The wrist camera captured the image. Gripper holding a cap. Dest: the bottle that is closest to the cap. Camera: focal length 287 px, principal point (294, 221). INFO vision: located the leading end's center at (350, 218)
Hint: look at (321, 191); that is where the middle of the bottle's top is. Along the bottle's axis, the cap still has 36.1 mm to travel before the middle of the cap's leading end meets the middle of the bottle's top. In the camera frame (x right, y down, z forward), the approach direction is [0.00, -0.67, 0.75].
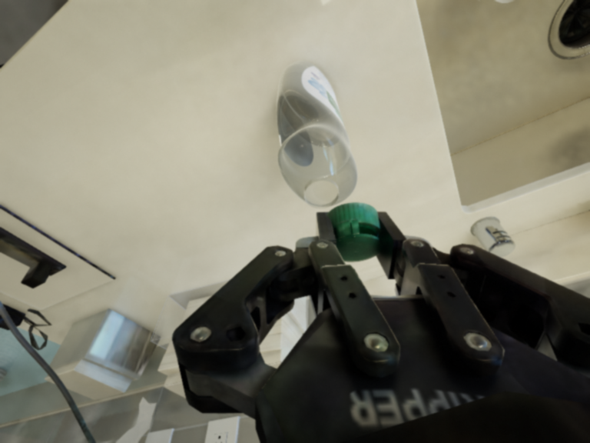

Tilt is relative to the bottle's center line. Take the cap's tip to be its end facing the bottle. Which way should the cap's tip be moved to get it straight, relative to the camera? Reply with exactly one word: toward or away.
away

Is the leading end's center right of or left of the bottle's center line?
right

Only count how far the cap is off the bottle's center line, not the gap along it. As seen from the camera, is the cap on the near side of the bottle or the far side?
near

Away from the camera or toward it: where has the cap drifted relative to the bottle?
Toward it

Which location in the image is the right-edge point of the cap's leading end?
(377, 214)

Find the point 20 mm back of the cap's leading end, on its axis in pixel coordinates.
(355, 249)

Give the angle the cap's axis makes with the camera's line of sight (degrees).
56°

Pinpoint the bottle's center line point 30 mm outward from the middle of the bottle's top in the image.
(324, 220)

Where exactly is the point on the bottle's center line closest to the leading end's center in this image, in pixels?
(325, 227)

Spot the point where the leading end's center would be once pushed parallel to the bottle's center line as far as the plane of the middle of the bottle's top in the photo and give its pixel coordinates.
(342, 182)

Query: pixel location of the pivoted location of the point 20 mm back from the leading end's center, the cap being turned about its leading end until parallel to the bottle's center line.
(356, 243)
